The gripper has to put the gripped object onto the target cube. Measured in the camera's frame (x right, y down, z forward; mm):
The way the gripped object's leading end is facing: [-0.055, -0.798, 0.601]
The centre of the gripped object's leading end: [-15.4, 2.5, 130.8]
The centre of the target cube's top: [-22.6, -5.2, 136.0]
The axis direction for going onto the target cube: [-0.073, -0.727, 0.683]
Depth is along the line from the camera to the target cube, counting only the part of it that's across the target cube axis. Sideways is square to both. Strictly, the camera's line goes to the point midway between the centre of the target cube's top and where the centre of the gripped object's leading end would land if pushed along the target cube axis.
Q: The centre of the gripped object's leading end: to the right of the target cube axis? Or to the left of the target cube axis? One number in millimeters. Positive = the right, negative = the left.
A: 7
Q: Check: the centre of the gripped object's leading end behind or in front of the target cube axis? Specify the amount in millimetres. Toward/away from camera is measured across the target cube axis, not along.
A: behind, 1 mm
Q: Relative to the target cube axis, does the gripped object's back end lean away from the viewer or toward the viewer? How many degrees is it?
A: away, 6.3°
